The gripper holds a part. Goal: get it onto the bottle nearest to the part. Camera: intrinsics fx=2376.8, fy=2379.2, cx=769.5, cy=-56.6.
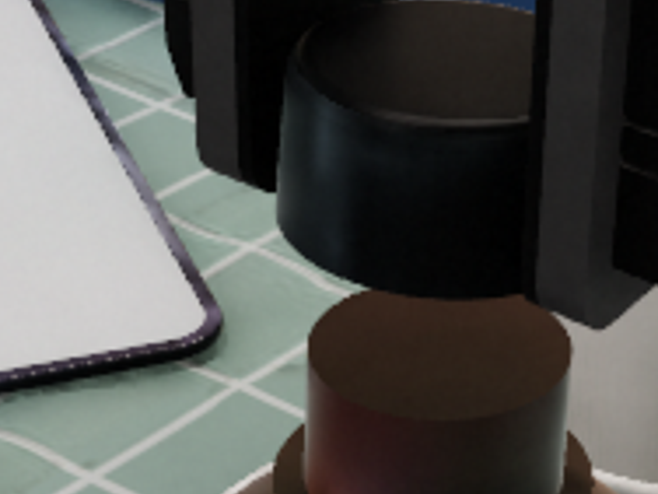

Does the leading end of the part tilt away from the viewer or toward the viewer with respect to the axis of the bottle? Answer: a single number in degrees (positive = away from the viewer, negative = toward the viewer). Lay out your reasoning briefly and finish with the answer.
Leading end at (443, 219)
10 mm back along its center line: (451, 121)
If it were straight, that would be at (447, 122)
The difference has a component of 1.3 px away from the viewer
At about 4.98 px/mm, that's 1.3 / 4.98 = 0.3 mm
Its top leans asin(0.3 / 10) = 2° that way, so its leading end points toward the viewer
So: -2
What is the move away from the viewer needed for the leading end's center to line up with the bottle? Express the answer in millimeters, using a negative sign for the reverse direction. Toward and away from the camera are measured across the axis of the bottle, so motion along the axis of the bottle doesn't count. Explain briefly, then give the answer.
Leading end at (443, 219), bottle at (440, 345)
Gap along the axis ≈ 13.8 mm
Pushed straight on, it lands at (437, 346)
Its miss has a component of 1.3 px toward the viewer
Scale that way ≈ 5.7 px/mm
Offset = 1.3 / 5.7 = 0.2 mm
So: 0.2
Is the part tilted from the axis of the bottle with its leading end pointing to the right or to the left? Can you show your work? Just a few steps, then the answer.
Leading end at (443, 219)
10 mm back along its center line: (451, 121)
If it were straight, that would be at (447, 122)
The difference has a component of 3.9 px to the right
At about 11.06 px/mm, that's 3.9 / 11.06 = 0.4 mm
Its top leans asin(0.4 / 10) = 2° that way, so its leading end points to the left
So: left
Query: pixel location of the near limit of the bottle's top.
(437, 420)
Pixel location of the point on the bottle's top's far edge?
(444, 277)
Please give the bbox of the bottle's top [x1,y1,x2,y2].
[309, 277, 571, 419]
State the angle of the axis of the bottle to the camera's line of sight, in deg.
58°
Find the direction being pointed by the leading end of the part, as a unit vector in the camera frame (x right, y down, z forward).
[-0.13, 0.93, 0.35]
